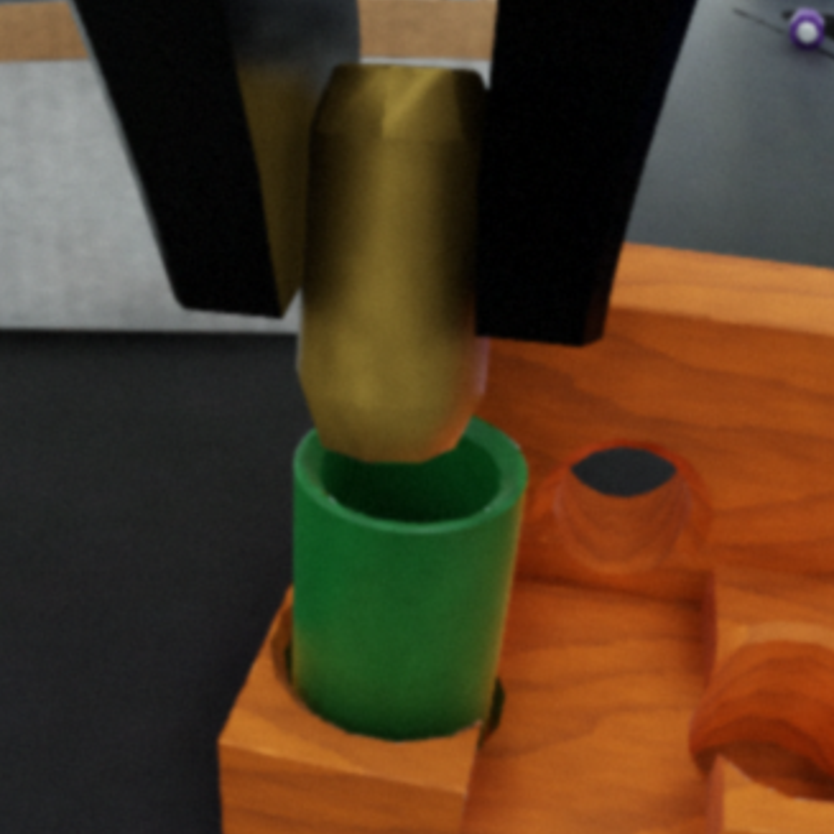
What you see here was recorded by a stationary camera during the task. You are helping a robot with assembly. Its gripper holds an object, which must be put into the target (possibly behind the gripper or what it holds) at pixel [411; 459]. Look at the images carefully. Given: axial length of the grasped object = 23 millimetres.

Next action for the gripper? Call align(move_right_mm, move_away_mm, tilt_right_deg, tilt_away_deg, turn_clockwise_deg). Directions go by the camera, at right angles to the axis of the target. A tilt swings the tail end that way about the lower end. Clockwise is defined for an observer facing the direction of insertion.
align(2.0, 12.2, -1, -13, 0)
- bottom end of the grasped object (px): [384, 442]
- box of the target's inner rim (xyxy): [311, 409, 510, 518]
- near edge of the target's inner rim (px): [408, 518]
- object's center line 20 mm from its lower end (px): [404, 117]
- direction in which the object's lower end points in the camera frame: [-0.03, 0.97, 0.24]
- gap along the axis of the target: 9 mm
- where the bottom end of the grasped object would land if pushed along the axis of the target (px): [377, 555]
